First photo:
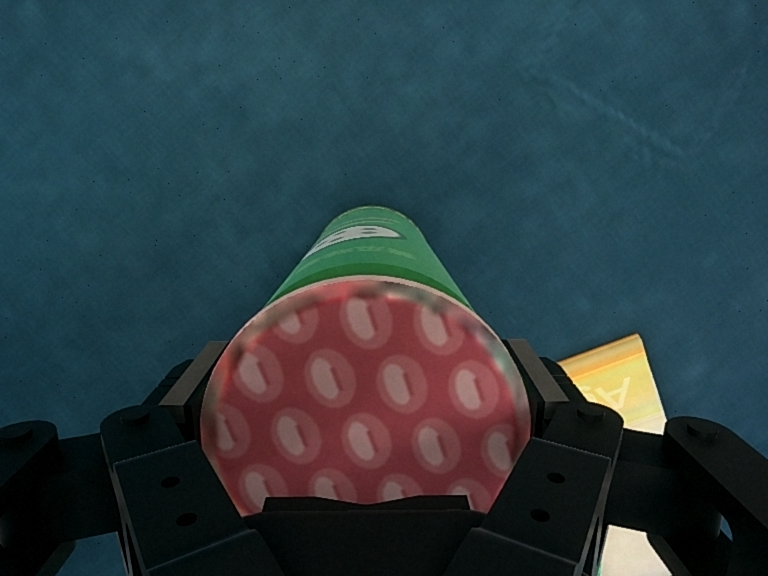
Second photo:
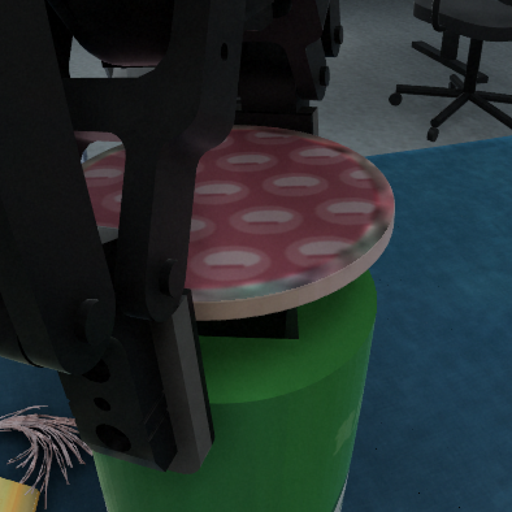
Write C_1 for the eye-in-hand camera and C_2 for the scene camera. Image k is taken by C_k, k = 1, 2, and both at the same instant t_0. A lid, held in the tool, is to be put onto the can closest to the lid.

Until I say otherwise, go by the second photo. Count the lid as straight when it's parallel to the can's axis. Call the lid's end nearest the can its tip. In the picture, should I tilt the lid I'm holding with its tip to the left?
Yes
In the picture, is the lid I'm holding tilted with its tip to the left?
No
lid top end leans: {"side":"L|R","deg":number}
{"side":"L","deg":3}
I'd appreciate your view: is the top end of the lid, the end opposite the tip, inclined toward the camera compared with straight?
No
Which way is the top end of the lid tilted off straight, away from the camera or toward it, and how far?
Away from the camera, 2 degrees
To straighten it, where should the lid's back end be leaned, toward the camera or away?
It should be leaned toward the camera.
